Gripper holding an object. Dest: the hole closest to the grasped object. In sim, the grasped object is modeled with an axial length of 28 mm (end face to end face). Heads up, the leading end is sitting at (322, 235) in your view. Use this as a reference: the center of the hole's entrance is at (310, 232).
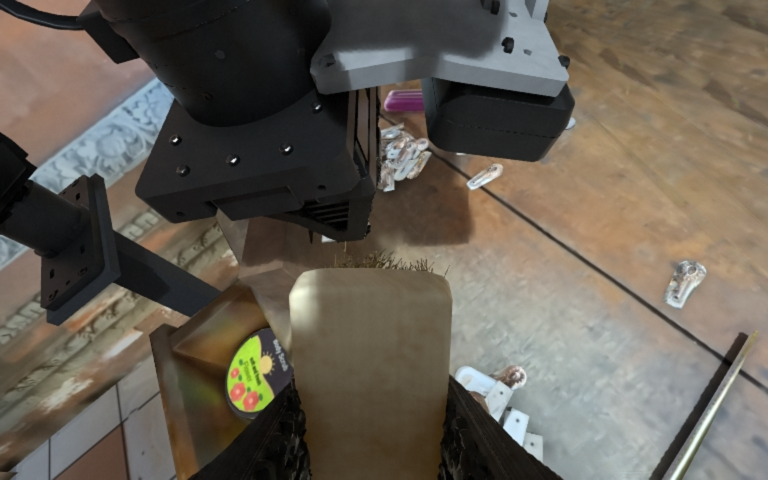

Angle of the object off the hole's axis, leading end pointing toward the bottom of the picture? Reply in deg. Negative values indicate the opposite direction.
-3
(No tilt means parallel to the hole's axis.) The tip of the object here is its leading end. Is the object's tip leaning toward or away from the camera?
It's leaning toward the camera.
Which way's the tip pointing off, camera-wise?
Toward the camera.
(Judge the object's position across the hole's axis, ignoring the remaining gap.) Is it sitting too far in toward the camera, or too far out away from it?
Too far in toward the camera
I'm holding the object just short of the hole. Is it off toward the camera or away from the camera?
It's off toward the camera.
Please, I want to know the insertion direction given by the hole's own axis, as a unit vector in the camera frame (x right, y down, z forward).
[-0.93, 0.23, 0.29]
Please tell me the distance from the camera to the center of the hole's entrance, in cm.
23.1 cm
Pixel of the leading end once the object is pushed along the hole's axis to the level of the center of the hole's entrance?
(306, 240)
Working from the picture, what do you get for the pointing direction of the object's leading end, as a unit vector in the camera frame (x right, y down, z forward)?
[-0.96, 0.19, 0.20]
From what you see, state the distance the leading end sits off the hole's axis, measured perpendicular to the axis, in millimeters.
9 mm
